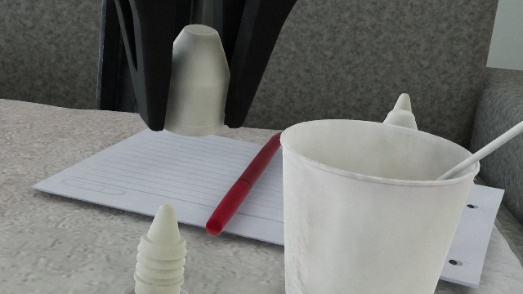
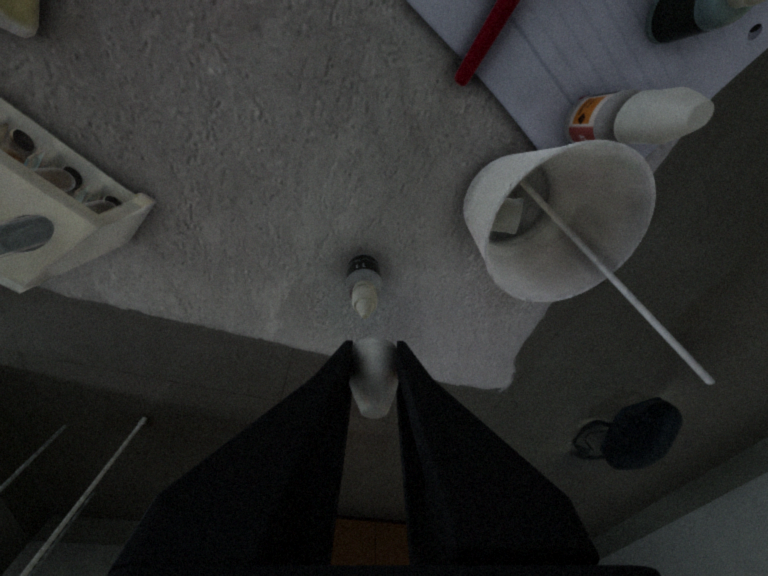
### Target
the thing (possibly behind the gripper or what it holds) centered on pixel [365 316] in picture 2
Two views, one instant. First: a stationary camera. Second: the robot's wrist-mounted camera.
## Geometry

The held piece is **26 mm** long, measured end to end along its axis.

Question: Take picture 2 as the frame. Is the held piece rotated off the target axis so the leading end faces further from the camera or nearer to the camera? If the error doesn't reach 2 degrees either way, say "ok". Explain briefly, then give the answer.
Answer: If it were straight, the held piece would be seen about 43° from end-on
It's seen about 56° from end-on
Its rear end leans 56 - 43 = 13° further from the camera, so its leading end points nearer to the camera
So: nearer
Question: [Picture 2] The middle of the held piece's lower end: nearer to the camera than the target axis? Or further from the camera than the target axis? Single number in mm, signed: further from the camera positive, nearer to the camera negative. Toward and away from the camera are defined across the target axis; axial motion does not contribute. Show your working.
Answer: Picture 2: leading end at (373,351), target at (365,316)
Picture 1: leading end at (187,118), target at (167,205)
Let g be the gap along the axis, d the offset away from picture 2's camera, and s the offset to the right in picture 2
s ≈ 3.7 mm
In picture 2 it looks 14.2 mm out along the axis: 0.59 g + 0.81 d - 0.02 s = 14.2
In picture 1 it looks 23.6 mm out along the axis: 0.93 g - 0.35 d + 0.09 s = 23.6
Solving: g = 24.8 mm, d = -0.5 mm
So: -0.5
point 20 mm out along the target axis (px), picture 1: (173,136)
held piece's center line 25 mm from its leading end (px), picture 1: (200,32)
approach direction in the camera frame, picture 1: [-0.11, 0.95, 0.29]
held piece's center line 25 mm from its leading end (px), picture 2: (374,412)
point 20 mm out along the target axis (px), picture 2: (364,344)
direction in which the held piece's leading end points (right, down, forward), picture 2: [-0.04, -0.68, 0.73]
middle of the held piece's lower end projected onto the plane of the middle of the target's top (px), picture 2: (372,315)
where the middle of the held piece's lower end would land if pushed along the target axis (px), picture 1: (180,205)
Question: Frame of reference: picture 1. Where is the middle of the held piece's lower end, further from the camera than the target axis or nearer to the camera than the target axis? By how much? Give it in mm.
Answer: further, 1.3 mm
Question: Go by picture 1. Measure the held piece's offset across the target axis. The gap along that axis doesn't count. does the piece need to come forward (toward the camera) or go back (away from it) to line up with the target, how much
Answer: forward, 1.3 mm
